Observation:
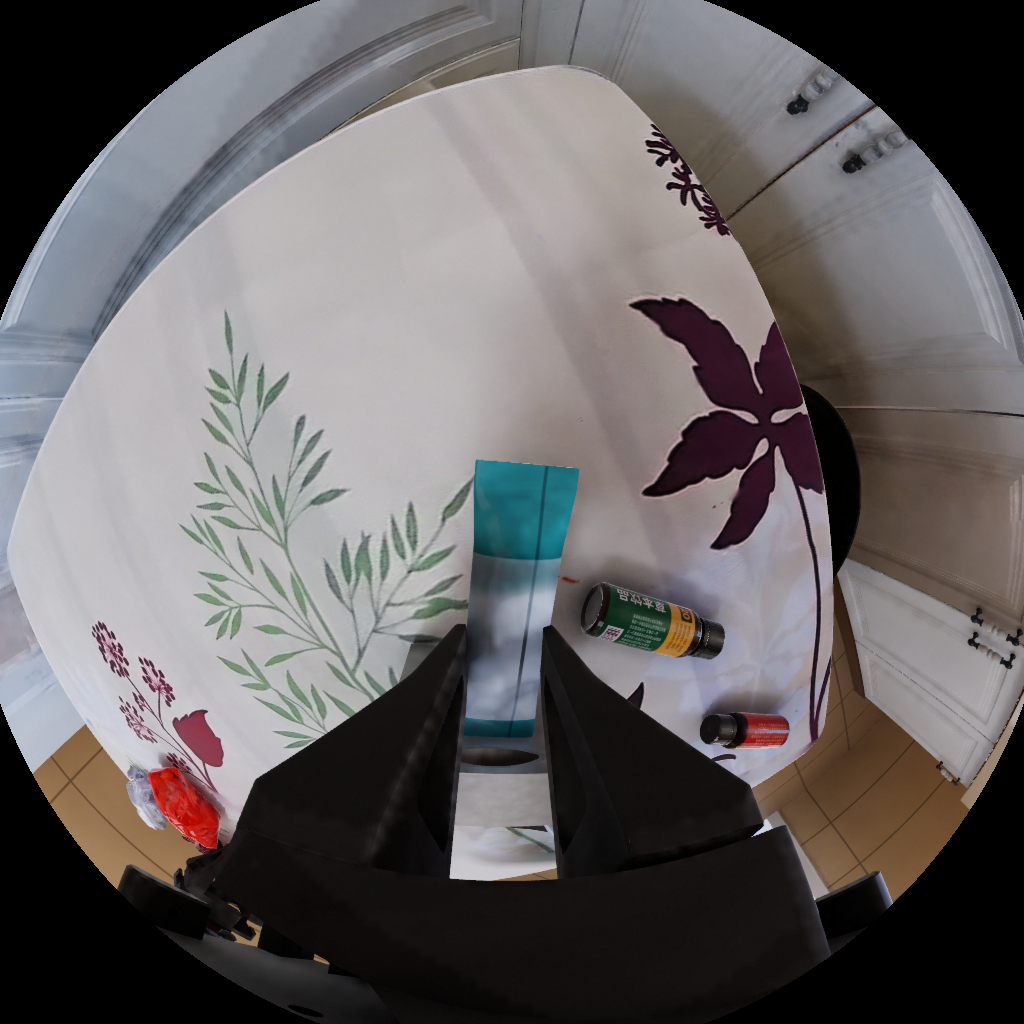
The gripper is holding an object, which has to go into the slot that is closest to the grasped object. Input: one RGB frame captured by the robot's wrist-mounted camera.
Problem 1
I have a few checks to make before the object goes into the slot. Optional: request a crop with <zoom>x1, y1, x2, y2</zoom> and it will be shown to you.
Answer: <zoom>320, 520, 710, 910</zoom>
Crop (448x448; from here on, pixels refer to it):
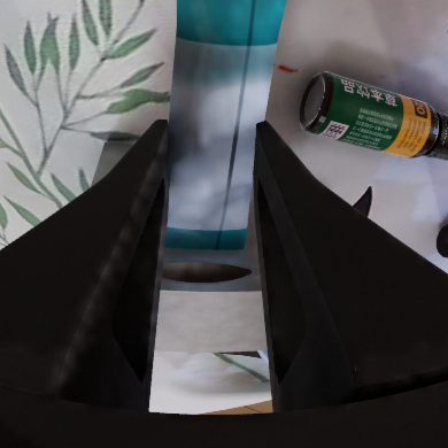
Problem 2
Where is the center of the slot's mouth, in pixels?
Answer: x=199, y=272
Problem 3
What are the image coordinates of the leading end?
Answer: x=201, y=248
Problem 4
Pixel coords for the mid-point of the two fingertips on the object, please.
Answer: x=211, y=138
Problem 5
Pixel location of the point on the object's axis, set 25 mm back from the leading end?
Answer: x=209, y=191
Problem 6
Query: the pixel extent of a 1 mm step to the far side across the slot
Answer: 2.5
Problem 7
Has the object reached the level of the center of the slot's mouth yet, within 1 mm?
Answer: yes
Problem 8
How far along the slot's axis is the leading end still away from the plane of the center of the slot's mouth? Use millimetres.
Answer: 0.8 mm
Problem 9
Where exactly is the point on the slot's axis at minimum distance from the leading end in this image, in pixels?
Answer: x=199, y=270
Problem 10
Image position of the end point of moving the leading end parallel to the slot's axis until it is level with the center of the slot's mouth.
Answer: x=201, y=250
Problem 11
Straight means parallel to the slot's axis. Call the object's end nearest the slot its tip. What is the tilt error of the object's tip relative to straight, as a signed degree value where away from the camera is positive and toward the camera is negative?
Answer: +4.0°
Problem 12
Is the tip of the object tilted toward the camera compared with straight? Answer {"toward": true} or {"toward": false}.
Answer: {"toward": false}
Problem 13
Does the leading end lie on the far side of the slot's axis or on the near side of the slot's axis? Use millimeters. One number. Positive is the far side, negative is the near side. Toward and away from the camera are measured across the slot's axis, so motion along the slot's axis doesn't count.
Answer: 9.5
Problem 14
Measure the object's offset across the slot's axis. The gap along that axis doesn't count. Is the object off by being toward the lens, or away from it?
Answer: Away from the lens, 9.5 mm.
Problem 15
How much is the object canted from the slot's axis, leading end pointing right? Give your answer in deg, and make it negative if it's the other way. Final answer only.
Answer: -1.3
